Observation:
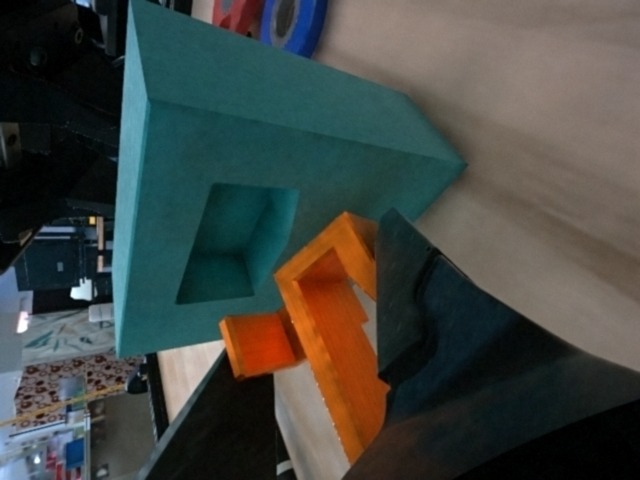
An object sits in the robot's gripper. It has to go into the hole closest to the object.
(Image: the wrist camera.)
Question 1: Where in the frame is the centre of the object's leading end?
x=303, y=275
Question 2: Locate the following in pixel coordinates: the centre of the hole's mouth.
x=239, y=254
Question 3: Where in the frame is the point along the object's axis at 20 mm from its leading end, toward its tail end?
x=333, y=341
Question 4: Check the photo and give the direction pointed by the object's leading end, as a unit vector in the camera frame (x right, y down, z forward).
[-0.40, -0.80, 0.44]
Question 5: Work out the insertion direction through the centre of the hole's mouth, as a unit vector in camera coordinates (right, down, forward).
[-0.36, -0.78, 0.50]
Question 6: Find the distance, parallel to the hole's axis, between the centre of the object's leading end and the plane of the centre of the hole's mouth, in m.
0.014 m
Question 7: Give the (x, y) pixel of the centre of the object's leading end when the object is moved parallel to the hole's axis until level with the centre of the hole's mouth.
x=288, y=237
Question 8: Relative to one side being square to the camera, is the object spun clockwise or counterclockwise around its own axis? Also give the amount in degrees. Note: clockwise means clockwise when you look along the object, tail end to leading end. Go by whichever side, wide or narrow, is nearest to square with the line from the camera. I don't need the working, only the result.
35 deg counterclockwise
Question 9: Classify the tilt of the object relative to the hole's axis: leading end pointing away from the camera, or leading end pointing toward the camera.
Toward
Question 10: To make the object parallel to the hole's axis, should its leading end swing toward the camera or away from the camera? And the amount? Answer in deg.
4 deg away
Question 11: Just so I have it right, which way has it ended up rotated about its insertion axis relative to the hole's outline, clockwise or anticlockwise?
Clockwise
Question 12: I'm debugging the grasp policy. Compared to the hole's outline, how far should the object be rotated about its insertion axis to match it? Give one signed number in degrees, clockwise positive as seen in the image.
-18°
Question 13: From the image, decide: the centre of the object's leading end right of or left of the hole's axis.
Right
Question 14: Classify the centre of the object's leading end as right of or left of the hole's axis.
Right
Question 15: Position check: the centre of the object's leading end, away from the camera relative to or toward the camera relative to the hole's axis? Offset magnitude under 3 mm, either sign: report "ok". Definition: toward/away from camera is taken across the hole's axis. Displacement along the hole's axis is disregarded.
ok
